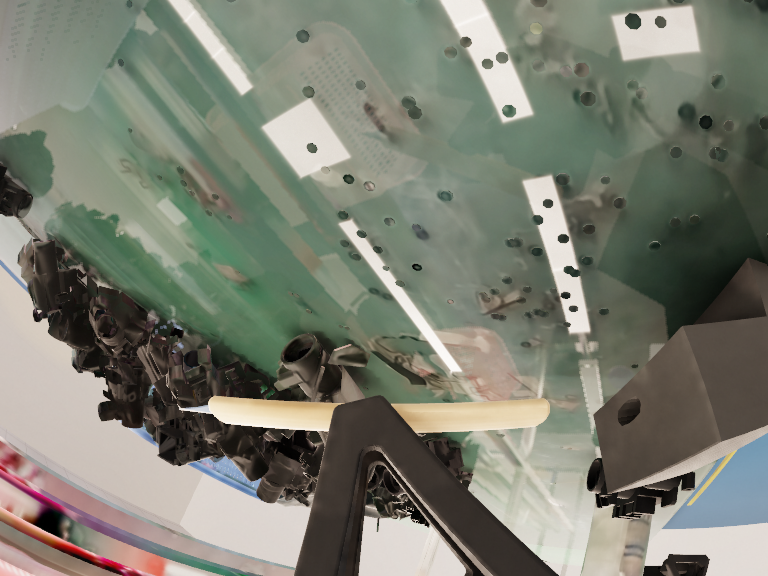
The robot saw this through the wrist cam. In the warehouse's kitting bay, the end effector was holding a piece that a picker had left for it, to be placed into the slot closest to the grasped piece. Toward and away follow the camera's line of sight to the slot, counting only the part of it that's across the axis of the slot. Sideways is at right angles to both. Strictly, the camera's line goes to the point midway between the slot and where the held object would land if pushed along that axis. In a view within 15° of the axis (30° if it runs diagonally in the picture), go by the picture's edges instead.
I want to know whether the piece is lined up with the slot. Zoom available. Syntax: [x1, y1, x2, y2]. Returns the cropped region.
[350, 190, 710, 550]
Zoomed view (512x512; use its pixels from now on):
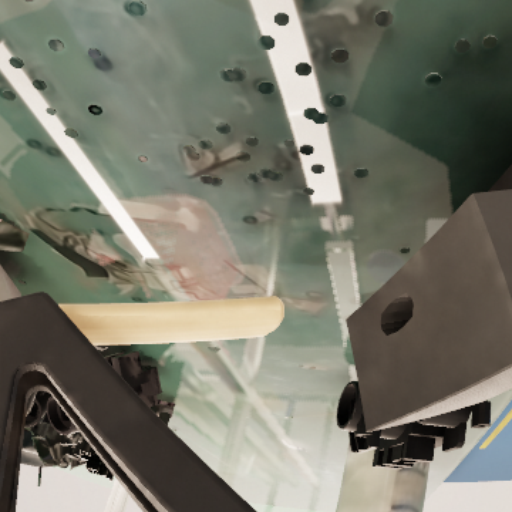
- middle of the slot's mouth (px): [396, 315]
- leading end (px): [275, 316]
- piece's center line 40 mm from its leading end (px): [91, 325]
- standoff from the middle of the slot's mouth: 29.5 mm
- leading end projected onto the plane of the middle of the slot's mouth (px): [389, 301]
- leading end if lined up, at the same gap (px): [280, 331]
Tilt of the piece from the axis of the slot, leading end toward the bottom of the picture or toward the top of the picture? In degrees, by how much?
down, 0.9°
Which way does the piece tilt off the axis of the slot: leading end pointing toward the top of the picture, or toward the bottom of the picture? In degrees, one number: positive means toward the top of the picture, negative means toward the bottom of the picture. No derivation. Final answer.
-0.9
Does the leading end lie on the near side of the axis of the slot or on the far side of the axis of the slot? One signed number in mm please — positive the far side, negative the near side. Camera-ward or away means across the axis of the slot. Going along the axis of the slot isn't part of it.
2.4
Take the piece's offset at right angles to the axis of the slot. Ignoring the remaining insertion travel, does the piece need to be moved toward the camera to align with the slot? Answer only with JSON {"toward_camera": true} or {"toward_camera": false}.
{"toward_camera": true}
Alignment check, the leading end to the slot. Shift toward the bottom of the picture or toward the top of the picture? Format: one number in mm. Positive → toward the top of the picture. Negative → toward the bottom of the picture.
-3.3
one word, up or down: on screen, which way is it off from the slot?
up
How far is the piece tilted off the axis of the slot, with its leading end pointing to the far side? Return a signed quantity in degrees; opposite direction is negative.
-0.4
